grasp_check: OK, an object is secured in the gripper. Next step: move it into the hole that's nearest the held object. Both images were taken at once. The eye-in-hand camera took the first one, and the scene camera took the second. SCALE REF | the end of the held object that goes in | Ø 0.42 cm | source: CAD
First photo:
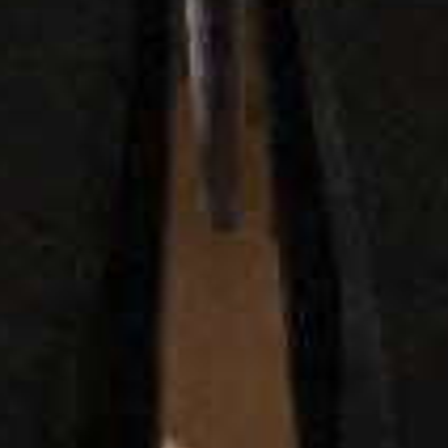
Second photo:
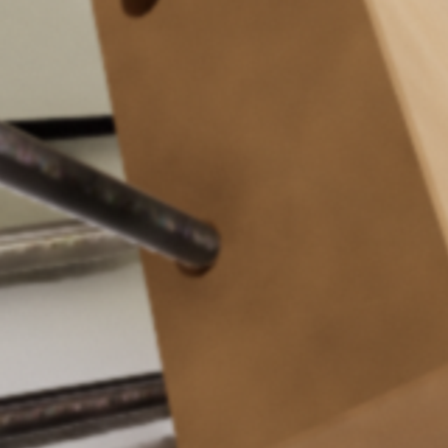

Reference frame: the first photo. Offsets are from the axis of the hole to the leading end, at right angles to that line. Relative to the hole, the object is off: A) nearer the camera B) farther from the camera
A
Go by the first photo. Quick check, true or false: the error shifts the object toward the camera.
True
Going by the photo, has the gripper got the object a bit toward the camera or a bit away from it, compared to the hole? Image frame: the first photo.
A bit toward the camera, 3 mm.
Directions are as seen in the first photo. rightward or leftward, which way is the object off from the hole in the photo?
leftward
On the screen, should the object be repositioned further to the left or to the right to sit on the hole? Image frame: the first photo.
It should be repositioned further to the right.
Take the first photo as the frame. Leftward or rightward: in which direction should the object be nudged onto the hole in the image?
Rightward
